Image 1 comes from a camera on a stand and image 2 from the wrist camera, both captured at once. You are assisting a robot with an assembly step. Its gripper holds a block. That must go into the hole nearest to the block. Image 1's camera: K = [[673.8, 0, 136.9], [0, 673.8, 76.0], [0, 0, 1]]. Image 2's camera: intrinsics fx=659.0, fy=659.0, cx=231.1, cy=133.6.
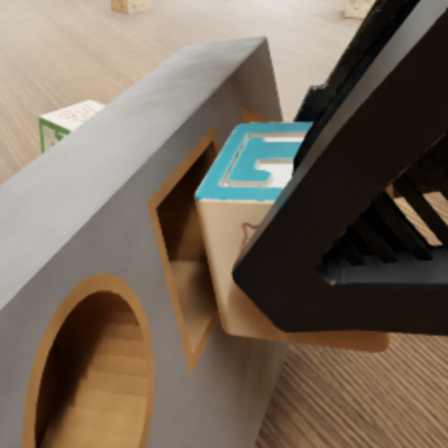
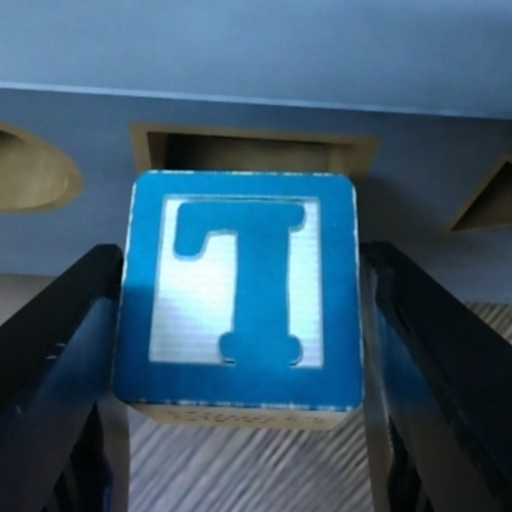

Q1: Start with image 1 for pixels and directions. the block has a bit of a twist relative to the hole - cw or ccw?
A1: ccw
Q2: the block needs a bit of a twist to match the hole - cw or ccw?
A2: cw
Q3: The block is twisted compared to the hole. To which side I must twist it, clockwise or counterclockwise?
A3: Clockwise
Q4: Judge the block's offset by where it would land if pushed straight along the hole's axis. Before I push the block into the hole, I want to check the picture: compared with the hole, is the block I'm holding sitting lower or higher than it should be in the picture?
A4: higher
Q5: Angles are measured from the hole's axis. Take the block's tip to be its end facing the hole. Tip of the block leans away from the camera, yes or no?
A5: No
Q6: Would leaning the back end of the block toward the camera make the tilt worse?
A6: No
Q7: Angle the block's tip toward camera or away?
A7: away
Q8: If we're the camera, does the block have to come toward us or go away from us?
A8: away from us
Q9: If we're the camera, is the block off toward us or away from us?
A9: toward us
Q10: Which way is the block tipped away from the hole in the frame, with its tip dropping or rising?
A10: rising
